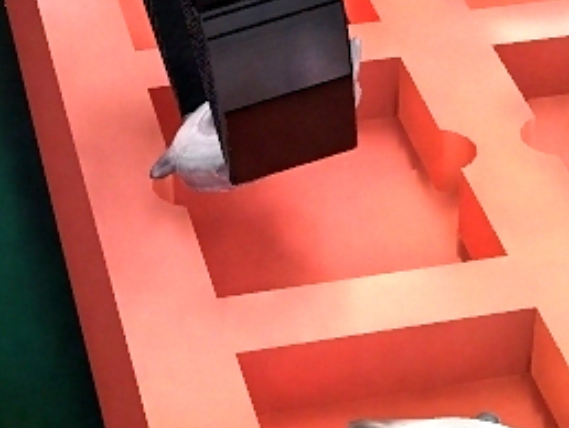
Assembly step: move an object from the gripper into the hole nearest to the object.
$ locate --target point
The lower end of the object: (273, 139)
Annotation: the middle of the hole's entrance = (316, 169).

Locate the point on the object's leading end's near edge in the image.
(266, 184)

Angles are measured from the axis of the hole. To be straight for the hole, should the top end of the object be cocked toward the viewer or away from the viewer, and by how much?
Toward the viewer, 7°

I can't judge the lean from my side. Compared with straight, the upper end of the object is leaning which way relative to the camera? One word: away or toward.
away

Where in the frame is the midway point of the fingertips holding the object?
(266, 139)

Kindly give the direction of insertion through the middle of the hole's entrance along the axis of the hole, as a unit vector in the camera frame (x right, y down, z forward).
[0.03, 0.81, 0.58]

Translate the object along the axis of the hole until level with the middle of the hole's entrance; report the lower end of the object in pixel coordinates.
(273, 188)

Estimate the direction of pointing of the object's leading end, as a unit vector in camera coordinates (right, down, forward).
[0.47, 0.79, 0.39]

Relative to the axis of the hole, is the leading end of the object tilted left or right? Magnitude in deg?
Right, 27°

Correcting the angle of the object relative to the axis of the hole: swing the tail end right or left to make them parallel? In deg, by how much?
Right, 27°

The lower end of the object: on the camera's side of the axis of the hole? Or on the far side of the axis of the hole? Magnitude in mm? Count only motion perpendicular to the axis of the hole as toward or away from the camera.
Camera's side, 8 mm

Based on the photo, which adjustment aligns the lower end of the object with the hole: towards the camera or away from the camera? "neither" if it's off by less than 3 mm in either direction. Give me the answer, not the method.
Away

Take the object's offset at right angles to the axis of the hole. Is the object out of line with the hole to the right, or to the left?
left

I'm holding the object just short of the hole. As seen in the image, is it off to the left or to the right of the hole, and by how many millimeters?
To the left, 9 mm
